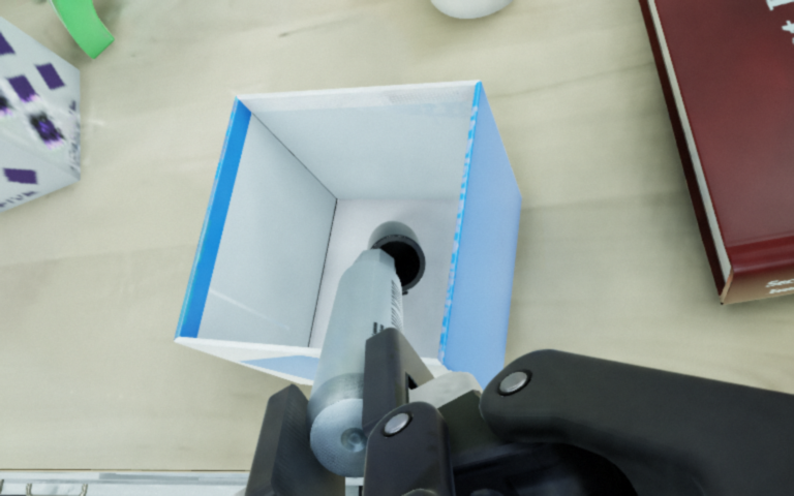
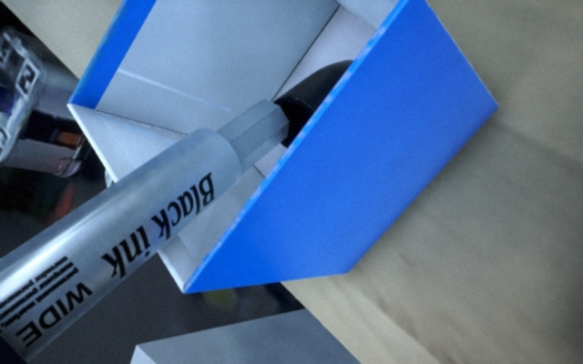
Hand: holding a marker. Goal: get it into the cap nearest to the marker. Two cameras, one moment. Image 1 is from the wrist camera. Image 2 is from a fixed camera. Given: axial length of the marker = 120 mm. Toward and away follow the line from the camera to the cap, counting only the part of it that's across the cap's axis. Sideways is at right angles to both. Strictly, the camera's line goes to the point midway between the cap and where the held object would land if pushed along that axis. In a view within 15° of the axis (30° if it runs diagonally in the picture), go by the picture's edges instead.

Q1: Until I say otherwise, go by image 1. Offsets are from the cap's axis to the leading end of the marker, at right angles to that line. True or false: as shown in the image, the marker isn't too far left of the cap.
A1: False

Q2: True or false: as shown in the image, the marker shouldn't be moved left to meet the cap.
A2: True

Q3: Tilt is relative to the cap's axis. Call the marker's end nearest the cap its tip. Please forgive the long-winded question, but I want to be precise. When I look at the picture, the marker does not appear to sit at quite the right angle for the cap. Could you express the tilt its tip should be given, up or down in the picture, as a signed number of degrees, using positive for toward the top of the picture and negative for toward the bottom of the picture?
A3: -2°

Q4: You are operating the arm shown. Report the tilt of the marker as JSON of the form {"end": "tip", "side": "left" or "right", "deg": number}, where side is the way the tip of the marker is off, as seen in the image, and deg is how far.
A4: {"end": "tip", "side": "right", "deg": 2}

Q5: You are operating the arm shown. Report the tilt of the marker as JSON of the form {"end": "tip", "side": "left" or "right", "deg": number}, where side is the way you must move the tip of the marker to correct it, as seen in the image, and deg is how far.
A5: {"end": "tip", "side": "left", "deg": 2}

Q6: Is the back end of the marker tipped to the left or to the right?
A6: left

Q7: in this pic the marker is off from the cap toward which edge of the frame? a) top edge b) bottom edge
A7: b
